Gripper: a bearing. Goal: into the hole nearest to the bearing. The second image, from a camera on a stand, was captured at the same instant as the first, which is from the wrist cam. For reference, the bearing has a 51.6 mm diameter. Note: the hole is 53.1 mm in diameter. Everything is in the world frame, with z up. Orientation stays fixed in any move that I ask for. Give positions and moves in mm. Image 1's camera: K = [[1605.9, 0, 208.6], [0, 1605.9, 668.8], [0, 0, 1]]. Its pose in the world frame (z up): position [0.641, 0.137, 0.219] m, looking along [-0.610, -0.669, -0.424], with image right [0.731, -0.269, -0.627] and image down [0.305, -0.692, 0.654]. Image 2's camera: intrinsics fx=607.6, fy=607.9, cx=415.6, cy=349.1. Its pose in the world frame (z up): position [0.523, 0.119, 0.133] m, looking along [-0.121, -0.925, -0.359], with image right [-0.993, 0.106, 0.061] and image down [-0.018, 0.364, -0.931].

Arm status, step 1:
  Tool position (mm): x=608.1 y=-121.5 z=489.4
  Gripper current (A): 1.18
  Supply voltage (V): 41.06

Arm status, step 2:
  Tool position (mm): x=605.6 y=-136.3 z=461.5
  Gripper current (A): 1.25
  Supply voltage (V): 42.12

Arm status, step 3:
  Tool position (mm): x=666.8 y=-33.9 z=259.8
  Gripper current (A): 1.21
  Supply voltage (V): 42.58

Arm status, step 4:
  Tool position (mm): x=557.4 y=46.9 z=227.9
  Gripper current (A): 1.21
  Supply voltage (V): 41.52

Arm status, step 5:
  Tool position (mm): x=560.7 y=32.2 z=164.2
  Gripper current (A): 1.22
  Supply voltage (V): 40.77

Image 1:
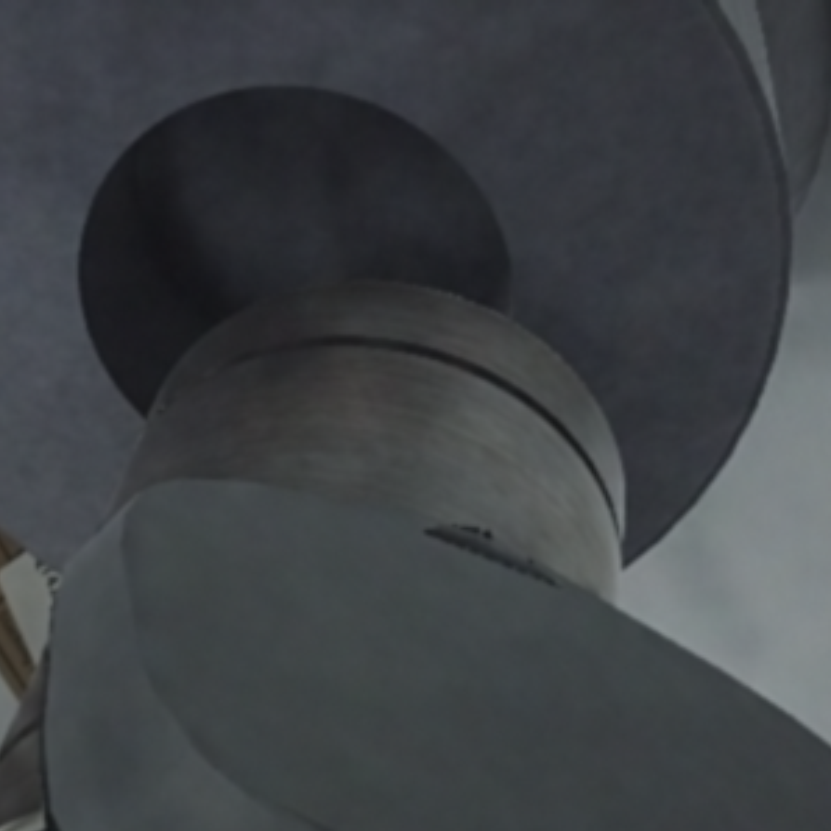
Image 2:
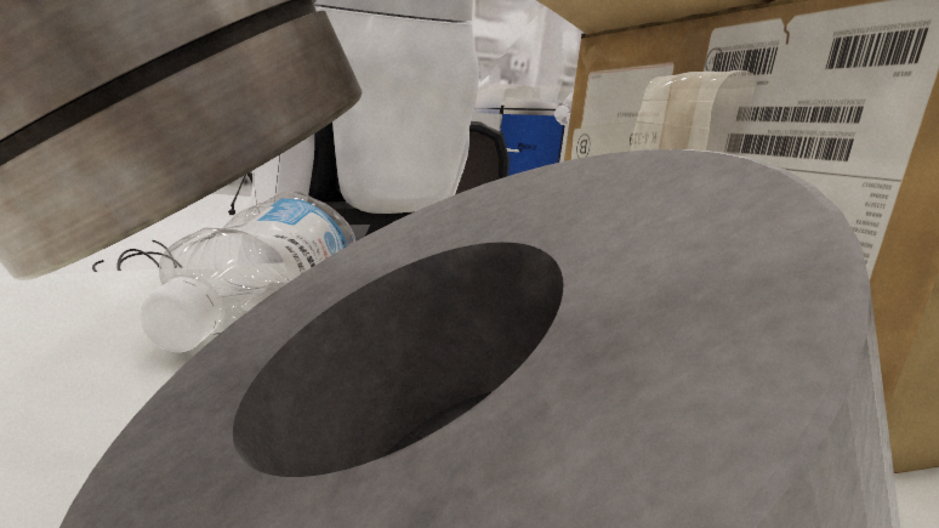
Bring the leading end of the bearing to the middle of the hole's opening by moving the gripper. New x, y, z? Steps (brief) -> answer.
Now at x=560.7 y=32.2 z=164.2
Move by x=-27.1 y=5.3 z=-20.9
x: 560.7 - 27.1 = 533.6
y: 32.2 + 5.3 = 37.5
z: 164.2 - 20.9 = 143.3
Answer: x=533.6 y=37.5 z=143.3
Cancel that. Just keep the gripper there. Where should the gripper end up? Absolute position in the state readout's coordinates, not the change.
x=560.7 y=32.2 z=164.2
